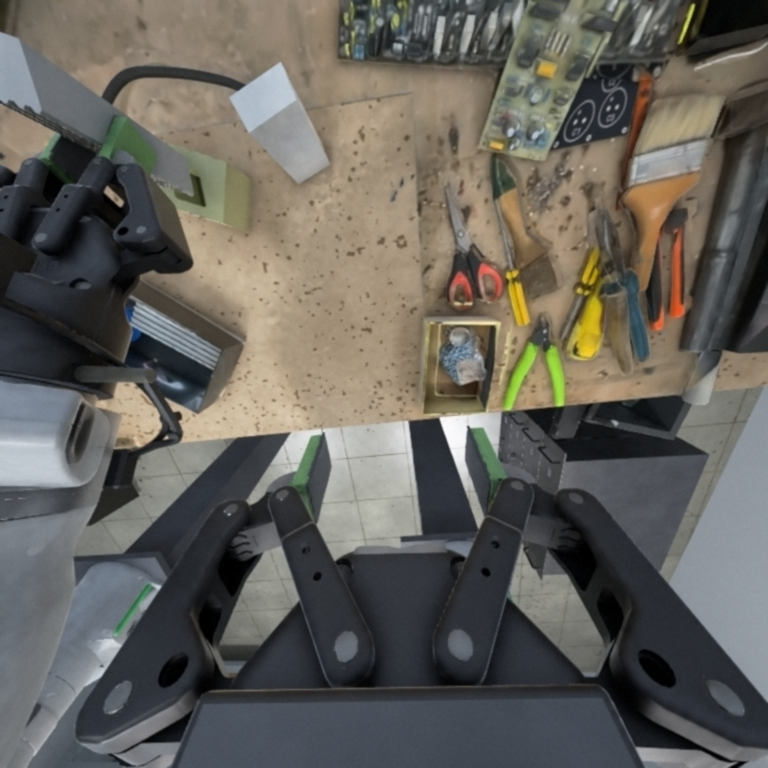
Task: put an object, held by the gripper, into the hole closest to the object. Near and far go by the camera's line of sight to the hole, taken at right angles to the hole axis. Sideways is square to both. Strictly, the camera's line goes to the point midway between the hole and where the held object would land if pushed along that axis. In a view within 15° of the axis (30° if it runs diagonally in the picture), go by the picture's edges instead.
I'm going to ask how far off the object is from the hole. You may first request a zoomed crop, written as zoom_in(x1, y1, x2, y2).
zoom_in(0, 0, 340, 340)
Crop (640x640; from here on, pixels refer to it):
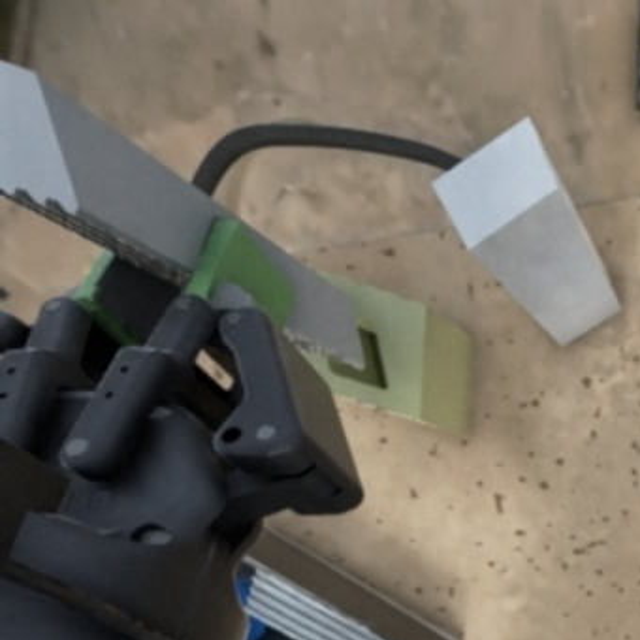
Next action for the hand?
Swing the object's rear end 4° down in the image, pivoting on its leading end. Shift the object 4.4 mm down in the image and 2.2 mm farther from the camera. Then slide it straight in.
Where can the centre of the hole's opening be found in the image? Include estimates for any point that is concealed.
(351, 347)
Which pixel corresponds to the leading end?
(327, 325)
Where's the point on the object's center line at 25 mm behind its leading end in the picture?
(281, 297)
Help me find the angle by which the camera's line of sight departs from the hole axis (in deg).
35
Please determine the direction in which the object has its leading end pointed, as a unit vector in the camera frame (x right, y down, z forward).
[0.01, -0.30, 0.96]
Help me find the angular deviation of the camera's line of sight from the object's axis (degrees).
38
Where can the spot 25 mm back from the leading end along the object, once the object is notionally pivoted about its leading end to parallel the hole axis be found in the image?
(281, 303)
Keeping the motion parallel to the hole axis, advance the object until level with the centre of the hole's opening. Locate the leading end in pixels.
(356, 339)
